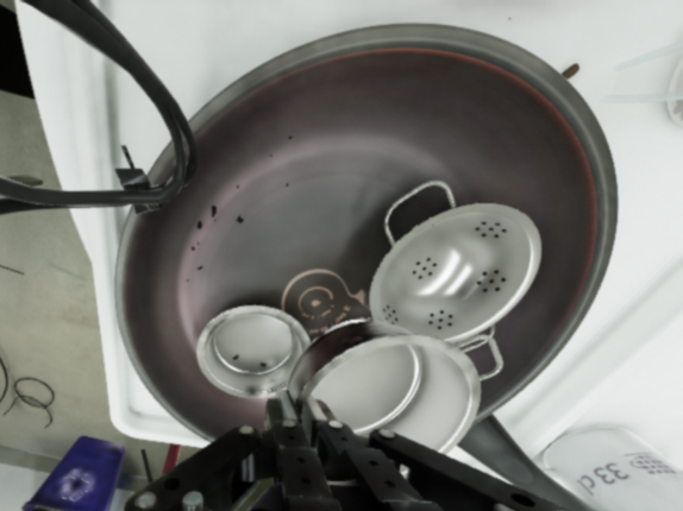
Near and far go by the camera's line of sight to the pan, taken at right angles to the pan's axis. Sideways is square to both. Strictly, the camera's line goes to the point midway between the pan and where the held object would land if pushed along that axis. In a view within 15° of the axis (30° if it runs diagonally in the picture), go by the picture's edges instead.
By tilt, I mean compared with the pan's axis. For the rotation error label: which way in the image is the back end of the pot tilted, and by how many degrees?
Right, 10°
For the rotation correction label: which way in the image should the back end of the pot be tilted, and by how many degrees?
Left, 10°
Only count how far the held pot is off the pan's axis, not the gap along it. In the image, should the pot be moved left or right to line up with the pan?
Left
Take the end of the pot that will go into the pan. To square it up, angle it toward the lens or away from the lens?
Toward the lens
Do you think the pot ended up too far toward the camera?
No
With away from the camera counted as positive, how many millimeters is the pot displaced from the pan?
17.4 mm
